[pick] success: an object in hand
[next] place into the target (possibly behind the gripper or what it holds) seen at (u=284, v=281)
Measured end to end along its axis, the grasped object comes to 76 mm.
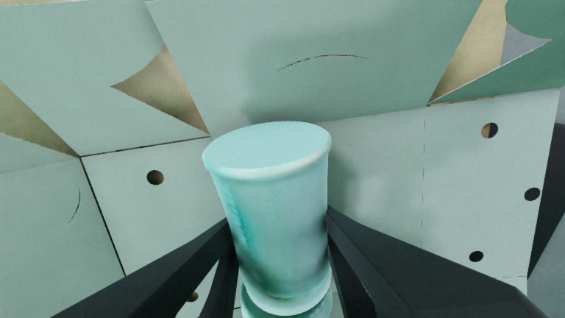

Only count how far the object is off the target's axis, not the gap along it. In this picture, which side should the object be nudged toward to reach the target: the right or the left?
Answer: It should be nudged toward the left.
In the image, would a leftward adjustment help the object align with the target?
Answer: Yes
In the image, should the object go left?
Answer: Yes
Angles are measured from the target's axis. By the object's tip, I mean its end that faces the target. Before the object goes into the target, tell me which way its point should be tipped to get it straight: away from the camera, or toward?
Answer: Toward
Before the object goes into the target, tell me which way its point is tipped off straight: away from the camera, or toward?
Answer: Away
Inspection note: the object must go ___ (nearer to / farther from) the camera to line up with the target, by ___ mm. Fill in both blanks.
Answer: Farther from, 3 mm
